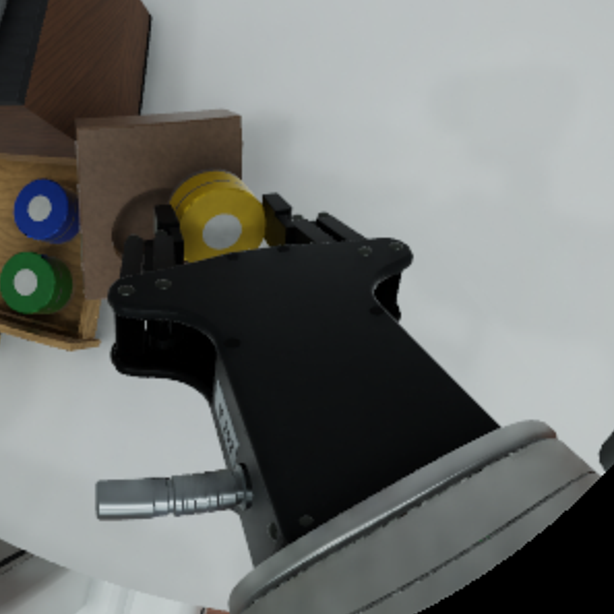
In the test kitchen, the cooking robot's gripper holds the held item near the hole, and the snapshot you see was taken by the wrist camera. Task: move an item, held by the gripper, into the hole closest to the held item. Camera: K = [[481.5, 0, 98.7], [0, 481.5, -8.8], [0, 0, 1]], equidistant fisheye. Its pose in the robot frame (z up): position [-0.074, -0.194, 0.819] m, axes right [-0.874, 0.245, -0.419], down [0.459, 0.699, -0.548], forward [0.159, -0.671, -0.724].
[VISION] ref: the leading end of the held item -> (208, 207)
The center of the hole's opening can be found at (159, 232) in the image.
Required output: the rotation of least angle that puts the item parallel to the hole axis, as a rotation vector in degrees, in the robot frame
[0, -5, 4]
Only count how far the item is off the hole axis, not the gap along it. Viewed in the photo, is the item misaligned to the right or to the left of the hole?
Right
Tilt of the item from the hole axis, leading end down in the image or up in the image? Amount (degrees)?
up, 2.9 deg
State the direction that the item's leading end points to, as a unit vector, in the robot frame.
[0.18, -0.63, -0.75]
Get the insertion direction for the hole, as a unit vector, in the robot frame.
[0.28, -0.61, -0.74]
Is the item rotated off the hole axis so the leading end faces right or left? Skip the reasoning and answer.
right
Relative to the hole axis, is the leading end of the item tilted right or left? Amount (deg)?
right, 5.2 deg
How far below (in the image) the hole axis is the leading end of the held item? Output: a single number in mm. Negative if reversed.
-12.4
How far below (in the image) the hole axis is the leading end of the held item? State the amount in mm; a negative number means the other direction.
-12.4
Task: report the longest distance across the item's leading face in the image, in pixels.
84 px
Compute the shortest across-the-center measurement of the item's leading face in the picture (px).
72 px
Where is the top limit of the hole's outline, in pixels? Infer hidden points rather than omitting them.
(161, 188)
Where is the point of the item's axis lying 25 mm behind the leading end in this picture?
(221, 229)
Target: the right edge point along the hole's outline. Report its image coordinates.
(206, 228)
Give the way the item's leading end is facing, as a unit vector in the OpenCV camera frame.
[0.01, 0.05, 1.00]
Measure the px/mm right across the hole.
2.2
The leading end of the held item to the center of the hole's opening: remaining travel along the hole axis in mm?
3.9 mm
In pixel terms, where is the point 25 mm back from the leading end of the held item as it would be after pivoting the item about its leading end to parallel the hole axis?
(226, 226)
